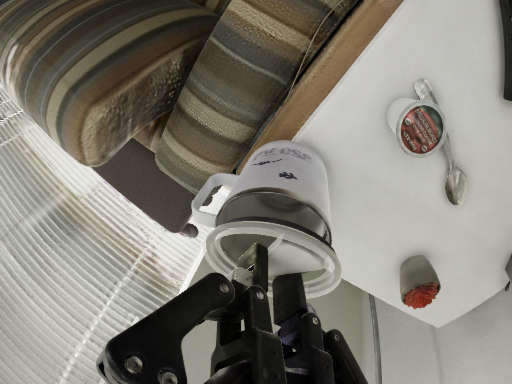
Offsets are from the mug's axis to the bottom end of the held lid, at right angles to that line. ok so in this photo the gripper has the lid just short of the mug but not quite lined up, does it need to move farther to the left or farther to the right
farther to the left
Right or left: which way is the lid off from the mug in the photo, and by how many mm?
Right, 4.0 mm
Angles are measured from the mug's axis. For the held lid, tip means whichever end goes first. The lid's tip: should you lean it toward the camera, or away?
away
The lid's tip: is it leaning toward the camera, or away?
toward
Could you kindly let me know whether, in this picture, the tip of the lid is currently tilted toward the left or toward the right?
The tip is tilted toward the right.
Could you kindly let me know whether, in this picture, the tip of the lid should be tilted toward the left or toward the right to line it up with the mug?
The tip should be tilted toward the left.
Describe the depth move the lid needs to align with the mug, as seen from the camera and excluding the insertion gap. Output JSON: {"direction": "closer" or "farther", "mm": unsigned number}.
{"direction": "farther", "mm": 5.4}
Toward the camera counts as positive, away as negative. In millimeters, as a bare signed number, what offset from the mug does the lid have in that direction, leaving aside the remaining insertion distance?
5.4
